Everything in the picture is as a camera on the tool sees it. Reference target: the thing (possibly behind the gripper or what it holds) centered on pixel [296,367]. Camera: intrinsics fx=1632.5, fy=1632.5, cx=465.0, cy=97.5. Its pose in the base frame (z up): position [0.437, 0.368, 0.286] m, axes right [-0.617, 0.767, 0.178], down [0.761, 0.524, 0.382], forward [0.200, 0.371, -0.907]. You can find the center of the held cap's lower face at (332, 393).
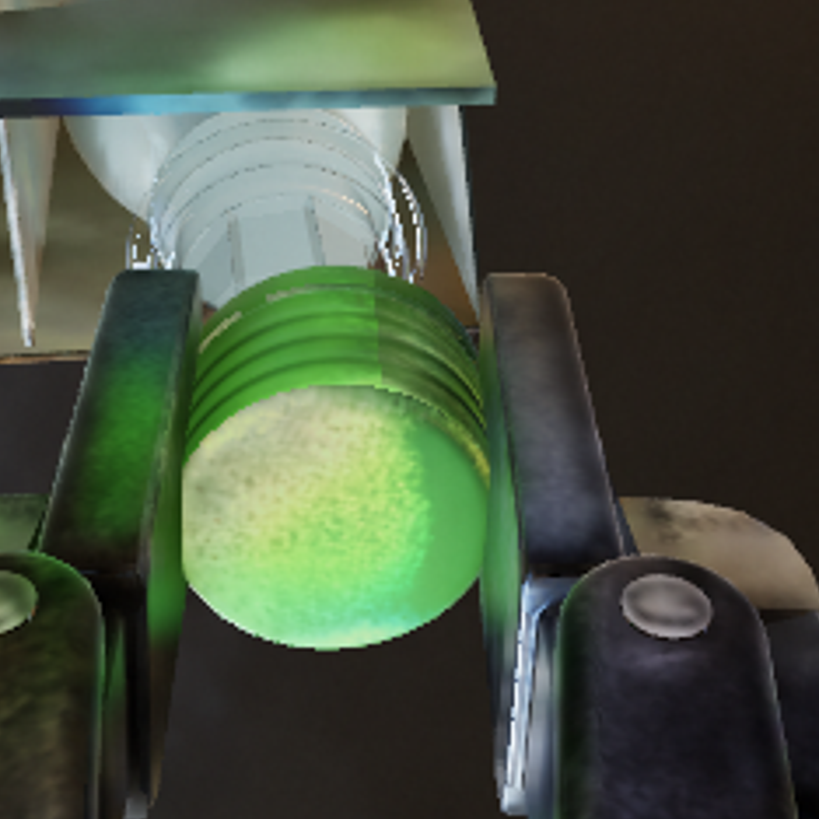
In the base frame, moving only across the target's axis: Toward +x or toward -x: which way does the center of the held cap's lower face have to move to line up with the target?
+x
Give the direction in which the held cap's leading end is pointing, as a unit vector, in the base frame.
[-0.08, 0.05, -1.00]
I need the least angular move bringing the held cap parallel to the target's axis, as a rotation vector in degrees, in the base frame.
[-3, -4, 0]
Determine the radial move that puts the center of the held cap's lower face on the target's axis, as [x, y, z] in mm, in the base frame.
[1.8, -2.0, 0.0]
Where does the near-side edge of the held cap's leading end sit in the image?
(310, 262)
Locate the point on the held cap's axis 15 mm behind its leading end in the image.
(335, 505)
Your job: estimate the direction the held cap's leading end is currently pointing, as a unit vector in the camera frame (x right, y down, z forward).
[-0.09, -0.41, 0.91]
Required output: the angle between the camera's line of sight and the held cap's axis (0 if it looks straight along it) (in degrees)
35 degrees
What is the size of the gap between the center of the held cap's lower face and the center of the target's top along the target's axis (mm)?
5 mm
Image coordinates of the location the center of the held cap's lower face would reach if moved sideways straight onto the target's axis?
(300, 397)
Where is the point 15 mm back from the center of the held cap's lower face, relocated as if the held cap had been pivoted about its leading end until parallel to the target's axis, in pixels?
(352, 499)
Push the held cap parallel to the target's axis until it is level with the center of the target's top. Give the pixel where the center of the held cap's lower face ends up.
(326, 363)
